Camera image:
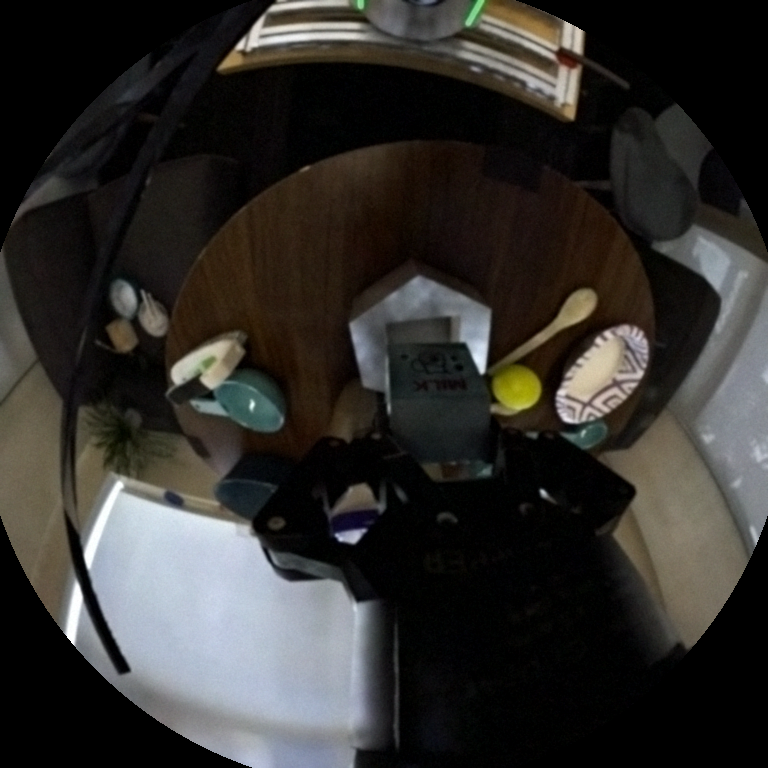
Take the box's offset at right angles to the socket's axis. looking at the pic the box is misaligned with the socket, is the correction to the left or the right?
to the right

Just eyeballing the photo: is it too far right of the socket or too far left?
It's too far left.

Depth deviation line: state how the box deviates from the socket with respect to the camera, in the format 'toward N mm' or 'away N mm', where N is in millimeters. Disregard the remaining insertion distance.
toward 5 mm

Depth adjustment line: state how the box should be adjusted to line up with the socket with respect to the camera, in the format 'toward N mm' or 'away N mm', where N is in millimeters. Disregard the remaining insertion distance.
away 5 mm

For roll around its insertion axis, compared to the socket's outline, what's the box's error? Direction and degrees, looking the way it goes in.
Clockwise 7°
